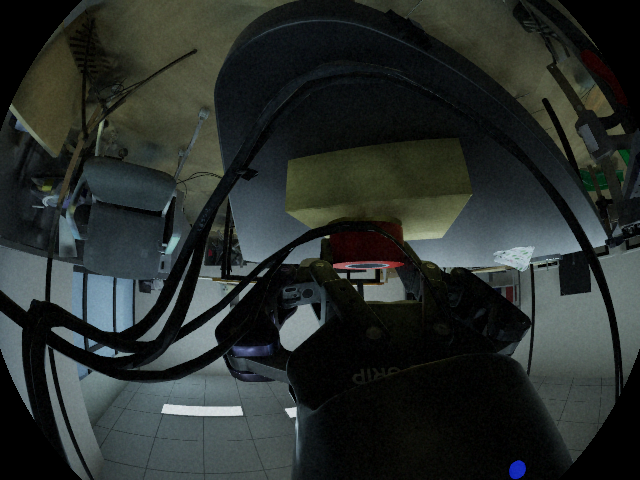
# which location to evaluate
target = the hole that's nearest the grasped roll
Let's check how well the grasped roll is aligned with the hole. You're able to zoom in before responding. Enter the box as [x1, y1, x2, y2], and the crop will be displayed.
[280, 180, 410, 310]
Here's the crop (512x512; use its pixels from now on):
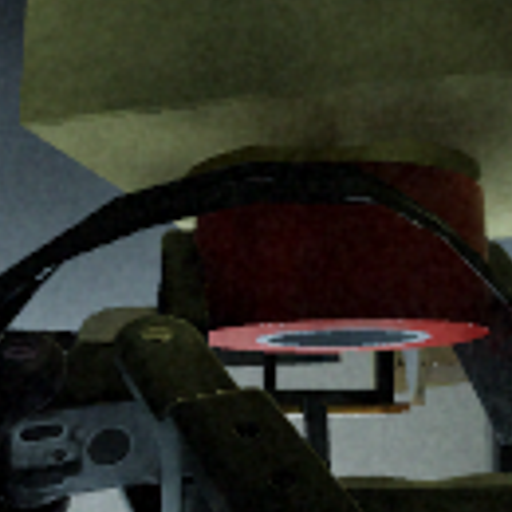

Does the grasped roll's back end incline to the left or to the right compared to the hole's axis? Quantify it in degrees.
0.3° left

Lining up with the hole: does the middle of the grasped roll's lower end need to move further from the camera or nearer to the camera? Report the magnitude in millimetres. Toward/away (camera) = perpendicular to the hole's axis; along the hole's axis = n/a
Can't tell exactly from this view: somewhere between 9.0 mm nearer and 2.0 mm further. I'd look again from closer, or from another side.
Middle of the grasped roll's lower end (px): (339, 201)
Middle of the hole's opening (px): (331, 182)
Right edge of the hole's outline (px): (480, 177)
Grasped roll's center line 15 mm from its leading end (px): (341, 285)
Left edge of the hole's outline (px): (183, 188)
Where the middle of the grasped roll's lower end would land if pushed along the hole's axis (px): (338, 186)
